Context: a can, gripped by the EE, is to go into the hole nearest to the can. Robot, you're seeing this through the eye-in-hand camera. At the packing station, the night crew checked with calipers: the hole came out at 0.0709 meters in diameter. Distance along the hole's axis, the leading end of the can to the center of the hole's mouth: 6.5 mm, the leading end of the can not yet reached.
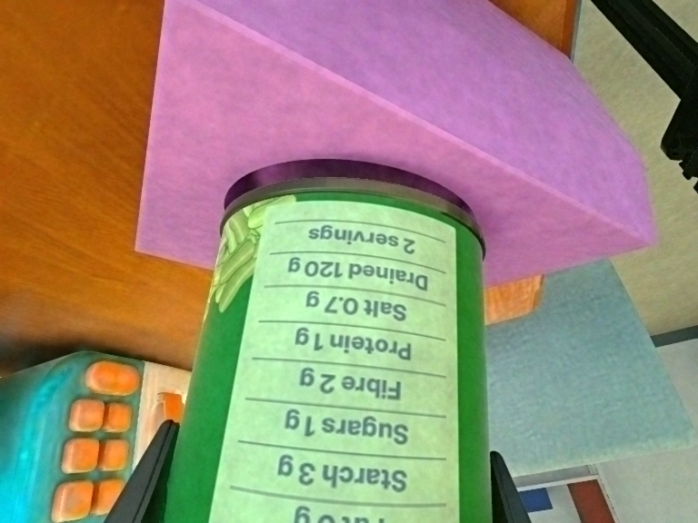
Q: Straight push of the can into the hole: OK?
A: Not yet. Move the can 1.2 mm left and 5.2 mm farther from the camera. Then guide it straight in.
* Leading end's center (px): [352, 247]
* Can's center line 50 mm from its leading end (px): [333, 449]
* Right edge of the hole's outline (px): [471, 246]
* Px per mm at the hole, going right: 3.5
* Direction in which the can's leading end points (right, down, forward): [0.09, -0.93, 0.35]
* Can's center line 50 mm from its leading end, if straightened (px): [329, 449]
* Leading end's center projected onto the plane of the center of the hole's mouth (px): [354, 225]
